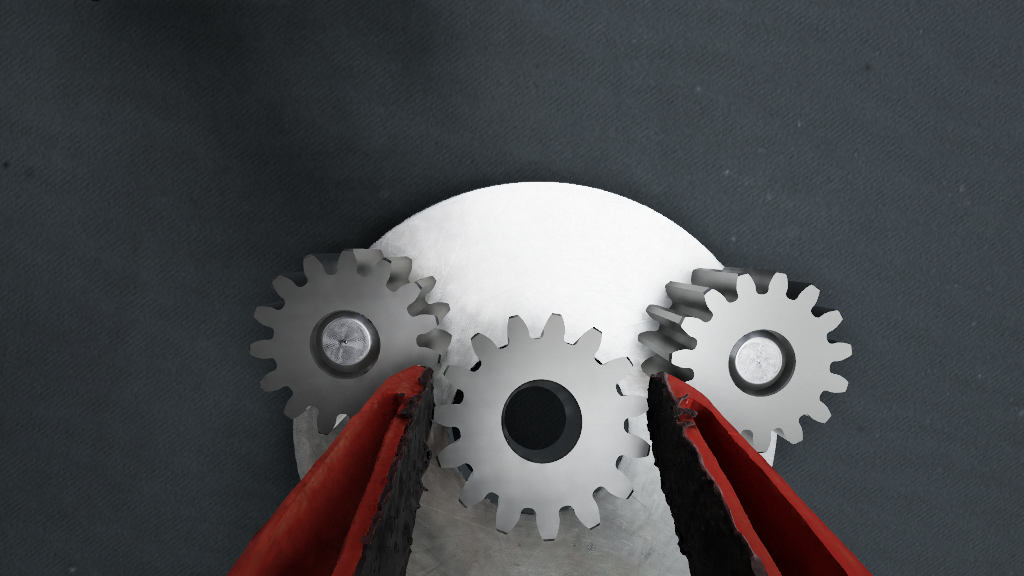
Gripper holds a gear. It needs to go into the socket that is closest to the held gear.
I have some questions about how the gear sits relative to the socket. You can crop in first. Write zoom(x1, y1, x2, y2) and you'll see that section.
zoom(300, 156, 720, 576)
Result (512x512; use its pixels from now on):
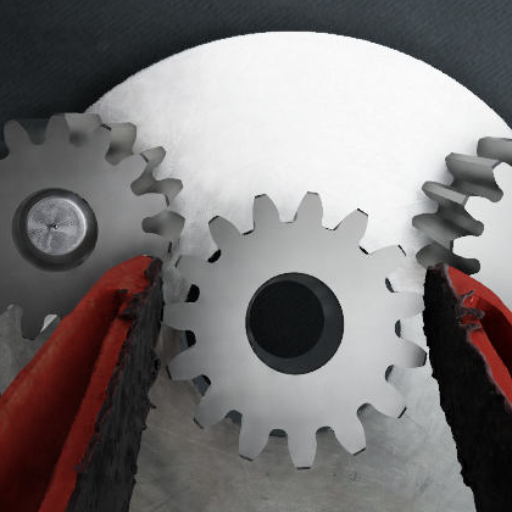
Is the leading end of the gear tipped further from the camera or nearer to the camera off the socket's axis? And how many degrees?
further, 18.1°
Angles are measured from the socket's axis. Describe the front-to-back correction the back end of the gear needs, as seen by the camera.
Leaning away from the camera
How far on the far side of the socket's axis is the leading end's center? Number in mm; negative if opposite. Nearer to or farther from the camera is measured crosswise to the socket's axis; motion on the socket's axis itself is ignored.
-10
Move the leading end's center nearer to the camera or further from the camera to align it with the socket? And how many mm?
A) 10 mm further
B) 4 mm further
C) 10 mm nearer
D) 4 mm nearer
A
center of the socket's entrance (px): (290, 331)
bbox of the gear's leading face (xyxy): [180, 214, 391, 432]
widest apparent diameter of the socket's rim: 219 px
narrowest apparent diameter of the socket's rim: 211 px
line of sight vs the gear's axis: 3.1°
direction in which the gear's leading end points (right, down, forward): [0.00, 0.24, 0.97]
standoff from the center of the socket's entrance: 18 mm
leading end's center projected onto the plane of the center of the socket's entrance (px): (280, 292)
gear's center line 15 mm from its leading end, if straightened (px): (293, 348)
